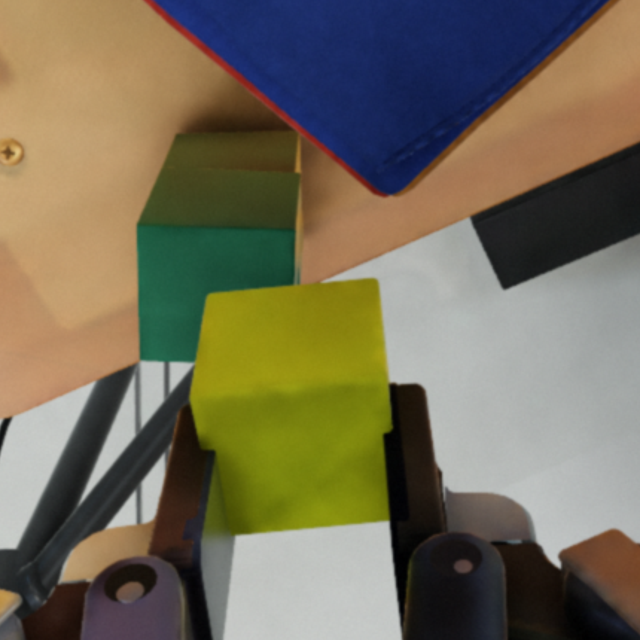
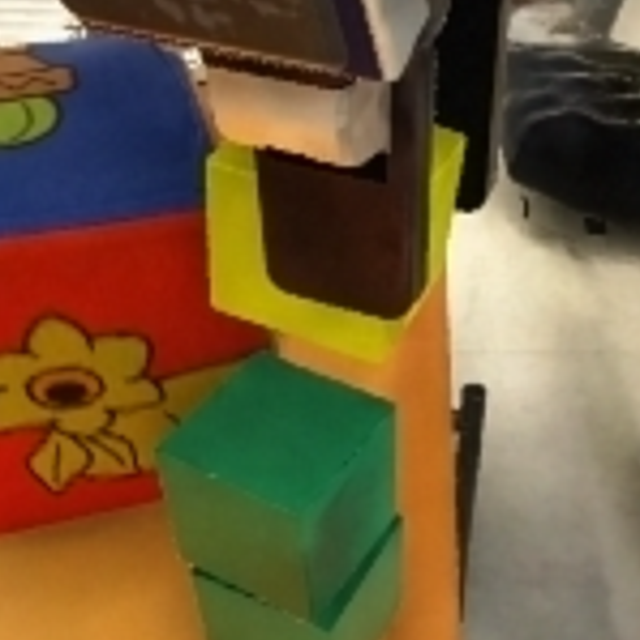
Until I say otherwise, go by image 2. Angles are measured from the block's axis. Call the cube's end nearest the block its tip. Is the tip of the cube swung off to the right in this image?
No.

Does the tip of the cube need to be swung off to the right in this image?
Yes.

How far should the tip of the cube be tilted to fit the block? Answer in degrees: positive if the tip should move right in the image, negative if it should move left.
+6°

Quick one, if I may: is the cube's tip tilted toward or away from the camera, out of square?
Away

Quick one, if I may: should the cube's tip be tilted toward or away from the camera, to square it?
Toward

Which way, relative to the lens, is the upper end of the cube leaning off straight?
Toward the lens

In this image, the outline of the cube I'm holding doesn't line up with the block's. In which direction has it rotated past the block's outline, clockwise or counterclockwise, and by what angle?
Counterclockwise, 8°.

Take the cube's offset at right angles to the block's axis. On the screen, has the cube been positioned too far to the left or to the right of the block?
It has been positioned too far to the right.

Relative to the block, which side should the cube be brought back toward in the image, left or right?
Left

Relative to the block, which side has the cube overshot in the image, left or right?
Right

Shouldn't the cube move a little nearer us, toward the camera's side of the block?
Yes

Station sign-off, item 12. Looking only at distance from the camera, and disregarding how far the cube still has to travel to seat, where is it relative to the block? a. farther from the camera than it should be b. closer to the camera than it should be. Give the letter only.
a

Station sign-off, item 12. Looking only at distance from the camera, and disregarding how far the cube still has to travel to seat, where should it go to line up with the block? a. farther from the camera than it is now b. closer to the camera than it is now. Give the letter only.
b
